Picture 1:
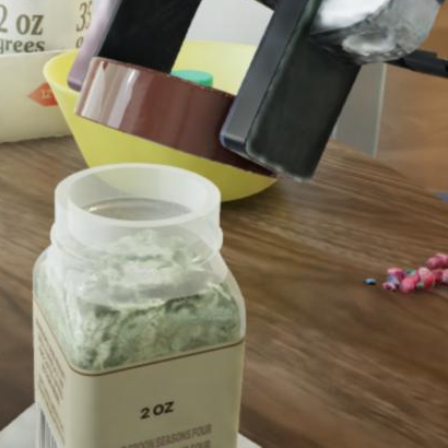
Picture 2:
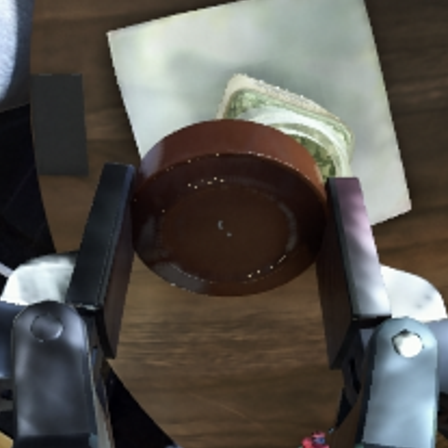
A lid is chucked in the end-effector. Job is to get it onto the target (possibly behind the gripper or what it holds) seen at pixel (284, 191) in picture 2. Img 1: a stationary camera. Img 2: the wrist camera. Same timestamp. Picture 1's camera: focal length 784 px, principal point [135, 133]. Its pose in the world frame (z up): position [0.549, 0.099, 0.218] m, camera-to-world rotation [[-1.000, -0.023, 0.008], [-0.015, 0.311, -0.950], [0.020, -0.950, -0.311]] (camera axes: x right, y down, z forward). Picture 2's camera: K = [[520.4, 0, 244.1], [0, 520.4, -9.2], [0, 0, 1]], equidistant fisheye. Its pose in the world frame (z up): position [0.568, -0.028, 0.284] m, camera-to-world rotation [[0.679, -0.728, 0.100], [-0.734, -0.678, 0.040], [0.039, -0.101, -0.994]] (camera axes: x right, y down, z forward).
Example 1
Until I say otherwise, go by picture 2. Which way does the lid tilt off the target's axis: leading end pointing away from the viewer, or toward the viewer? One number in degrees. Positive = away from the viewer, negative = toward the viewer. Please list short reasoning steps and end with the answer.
Leading end at [228, 199]
10 mm back along its center line: [229, 228]
If it were straight, that would be at [228, 212]
The difference has a component of 16.3 px away from the viewer
At about 4.27 px/mm, that's 16.3 / 4.27 = 3.8 mm
Its rear end leans asin(3.8 / 10) = 22° that way, so its leading end points toward the viewer
=> -22
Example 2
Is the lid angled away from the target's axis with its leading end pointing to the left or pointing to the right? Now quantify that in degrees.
right, 5°
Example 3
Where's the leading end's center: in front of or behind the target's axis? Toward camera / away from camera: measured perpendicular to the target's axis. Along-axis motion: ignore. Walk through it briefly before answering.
Picture 2: leading end at [228, 199], target at [284, 191]
Picture 1: leading end at [176, 146], target at [137, 191]
Let g be the gap along the axis, d the offset away from picture 2's camera, and s the offset to the right in picture 2
s ≈ -13.9 mm
In picture 2 it looks -3.1 mm out along the axis: 0.3 g + 0.94 d + 0.16 s = -3.1
In picture 1 it looks 9.6 mm out along the axis: 0.92 g + 0.31 d + 0.22 s = 9.6
Solving: g = 15.8 mm, d = -6.0 mm
=> in front
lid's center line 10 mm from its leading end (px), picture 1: [191, 99]
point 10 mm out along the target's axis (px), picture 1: [138, 150]
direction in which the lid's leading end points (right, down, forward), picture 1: [-0.31, 0.95, 0.03]
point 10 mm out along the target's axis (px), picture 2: [289, 202]
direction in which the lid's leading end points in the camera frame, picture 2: [-0.04, -0.30, 0.95]
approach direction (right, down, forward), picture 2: [-0.04, 0.10, 0.99]
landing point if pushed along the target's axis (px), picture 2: [227, 182]
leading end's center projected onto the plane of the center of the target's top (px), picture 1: [174, 215]
